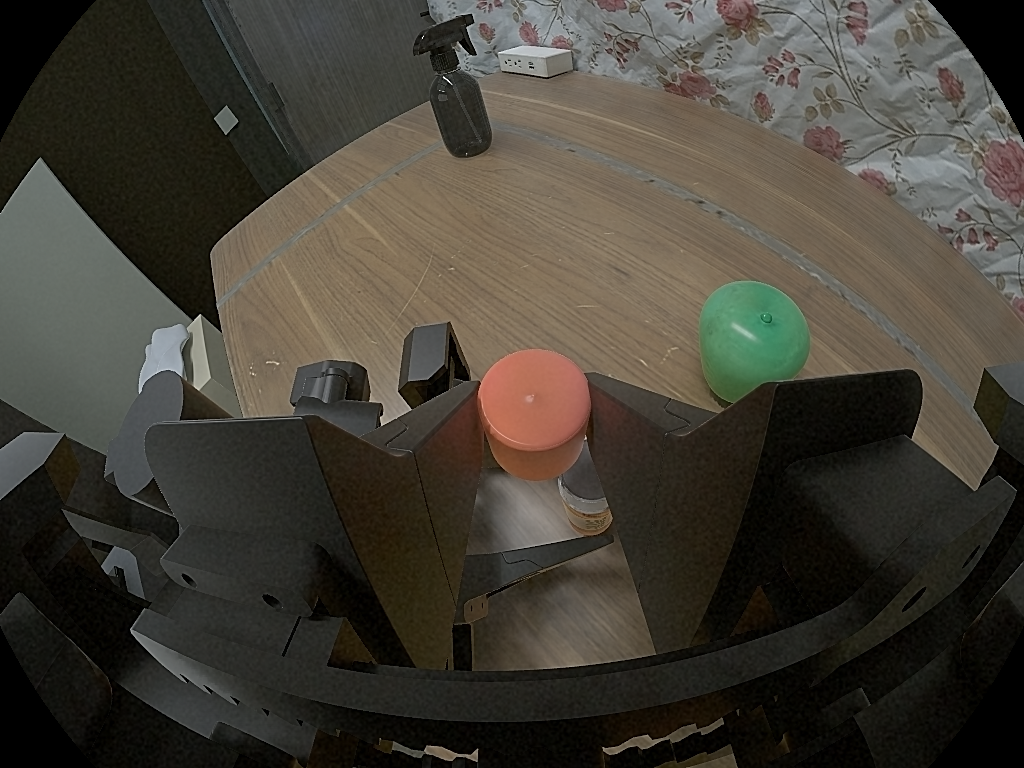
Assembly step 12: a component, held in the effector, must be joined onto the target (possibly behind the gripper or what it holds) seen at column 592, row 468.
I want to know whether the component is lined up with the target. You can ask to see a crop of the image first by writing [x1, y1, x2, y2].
[430, 330, 690, 590]
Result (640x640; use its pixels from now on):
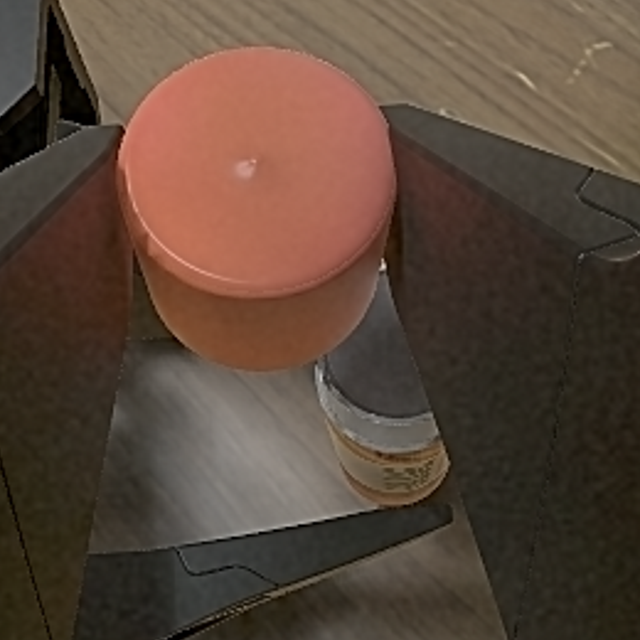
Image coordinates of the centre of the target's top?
(399, 341)
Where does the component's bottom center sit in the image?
(262, 259)
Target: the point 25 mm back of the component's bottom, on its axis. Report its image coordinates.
(256, 158)
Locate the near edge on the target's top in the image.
(414, 424)
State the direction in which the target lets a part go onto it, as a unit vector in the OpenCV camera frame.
[0.18, 0.47, 0.86]
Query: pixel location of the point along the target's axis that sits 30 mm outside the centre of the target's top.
(400, 269)
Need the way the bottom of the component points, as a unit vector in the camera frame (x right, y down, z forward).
[0.08, 0.49, 0.87]
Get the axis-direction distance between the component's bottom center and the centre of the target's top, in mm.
30.3 mm
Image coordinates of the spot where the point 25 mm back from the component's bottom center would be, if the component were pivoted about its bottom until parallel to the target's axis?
(227, 163)
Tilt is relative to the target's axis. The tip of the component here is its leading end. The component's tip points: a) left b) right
a
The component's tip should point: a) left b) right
b
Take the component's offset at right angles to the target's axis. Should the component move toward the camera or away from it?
toward
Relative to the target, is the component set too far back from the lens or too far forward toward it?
Too far back from the lens, 4.2 mm.
